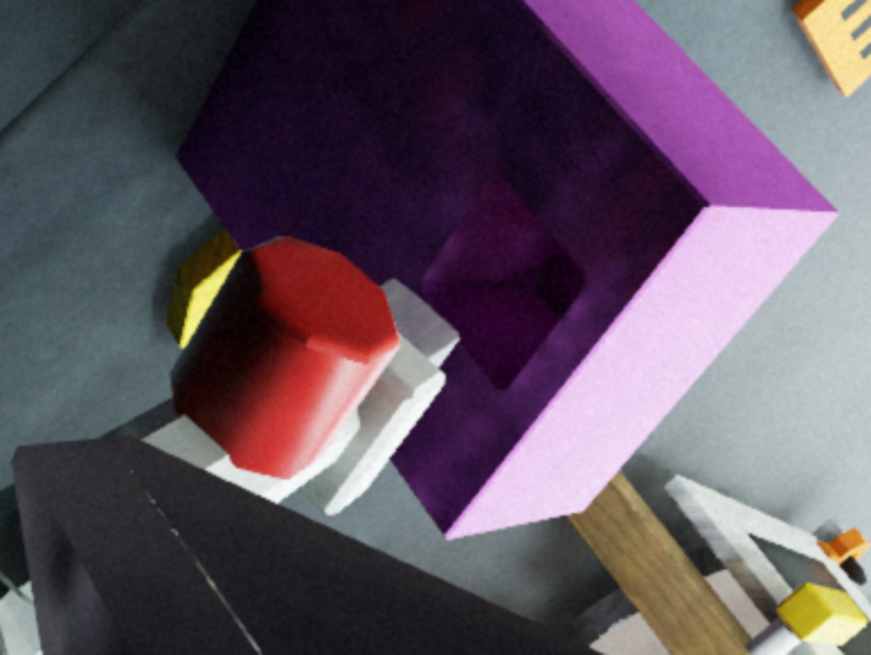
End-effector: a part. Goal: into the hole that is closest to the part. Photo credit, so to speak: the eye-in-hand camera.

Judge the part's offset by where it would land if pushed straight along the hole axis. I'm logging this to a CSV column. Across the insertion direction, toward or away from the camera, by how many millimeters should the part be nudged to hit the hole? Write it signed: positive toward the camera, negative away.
-5
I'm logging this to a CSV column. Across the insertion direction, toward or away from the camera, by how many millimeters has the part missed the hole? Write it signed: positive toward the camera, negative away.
5
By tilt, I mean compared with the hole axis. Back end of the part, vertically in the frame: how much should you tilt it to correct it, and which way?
14°, up
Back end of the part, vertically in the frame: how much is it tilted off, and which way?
14°, down
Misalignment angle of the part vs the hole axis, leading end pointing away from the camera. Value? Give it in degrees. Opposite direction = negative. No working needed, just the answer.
16
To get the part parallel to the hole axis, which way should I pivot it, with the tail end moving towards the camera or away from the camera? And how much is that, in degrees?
away, 16°
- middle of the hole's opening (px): (499, 283)
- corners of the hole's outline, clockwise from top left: (496, 168), (590, 280), (501, 396), (416, 286)
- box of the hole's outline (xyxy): [416, 168, 590, 396]
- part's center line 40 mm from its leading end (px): (222, 453)
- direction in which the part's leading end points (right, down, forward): [0.42, -0.35, 0.84]
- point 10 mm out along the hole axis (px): (445, 284)
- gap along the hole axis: 20 mm
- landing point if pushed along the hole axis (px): (533, 323)
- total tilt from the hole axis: 21°
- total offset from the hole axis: 7 mm
